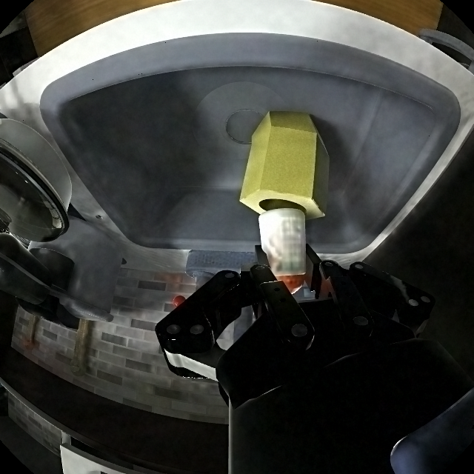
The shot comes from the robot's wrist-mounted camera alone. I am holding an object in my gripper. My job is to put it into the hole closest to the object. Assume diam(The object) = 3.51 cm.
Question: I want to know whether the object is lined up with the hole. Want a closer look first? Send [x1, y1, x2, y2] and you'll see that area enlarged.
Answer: [220, 180, 340, 300]
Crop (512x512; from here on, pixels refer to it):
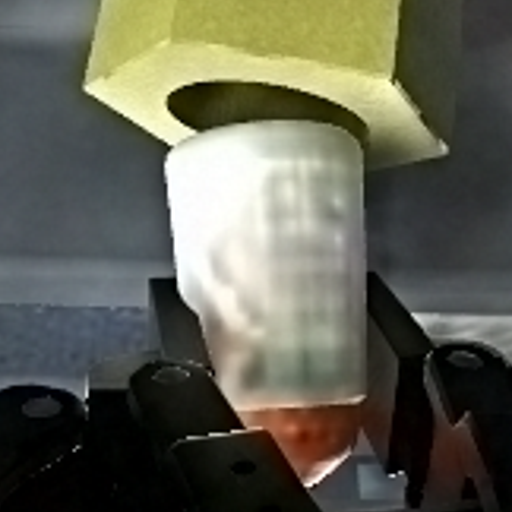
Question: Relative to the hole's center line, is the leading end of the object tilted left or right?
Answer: left
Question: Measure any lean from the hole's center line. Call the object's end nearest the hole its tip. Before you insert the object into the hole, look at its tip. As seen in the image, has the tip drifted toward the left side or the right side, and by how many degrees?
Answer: The left side, 14 degrees
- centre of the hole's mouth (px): [267, 121]
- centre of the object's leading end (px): [262, 145]
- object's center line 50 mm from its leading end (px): [279, 429]
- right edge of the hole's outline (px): [369, 139]
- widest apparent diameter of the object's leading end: 191 px
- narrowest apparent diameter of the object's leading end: 52 px
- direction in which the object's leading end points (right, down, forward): [-0.03, -0.98, 0.17]
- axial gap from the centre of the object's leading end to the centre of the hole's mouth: 4 mm
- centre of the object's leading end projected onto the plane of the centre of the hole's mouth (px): [265, 125]
